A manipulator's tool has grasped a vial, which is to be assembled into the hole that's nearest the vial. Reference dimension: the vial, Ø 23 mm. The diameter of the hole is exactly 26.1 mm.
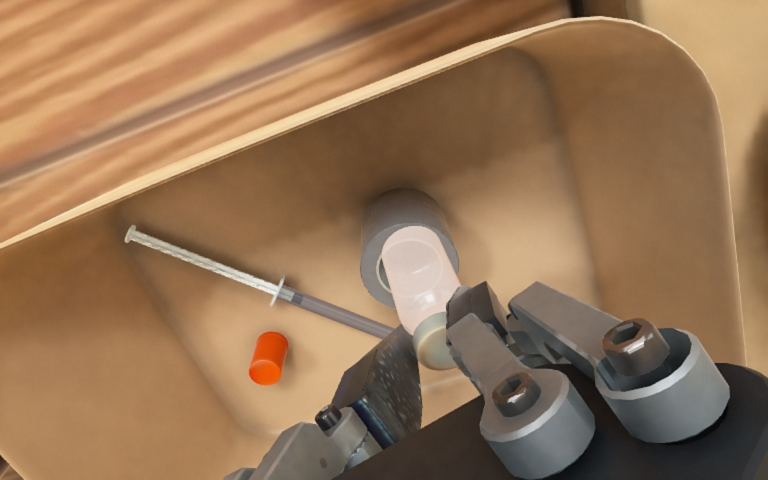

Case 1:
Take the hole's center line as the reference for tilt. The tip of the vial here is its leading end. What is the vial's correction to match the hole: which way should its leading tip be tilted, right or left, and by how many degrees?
Right, 7 degrees

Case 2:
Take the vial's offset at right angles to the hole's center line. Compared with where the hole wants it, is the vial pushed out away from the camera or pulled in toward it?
Pulled in

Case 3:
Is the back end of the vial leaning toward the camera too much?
No
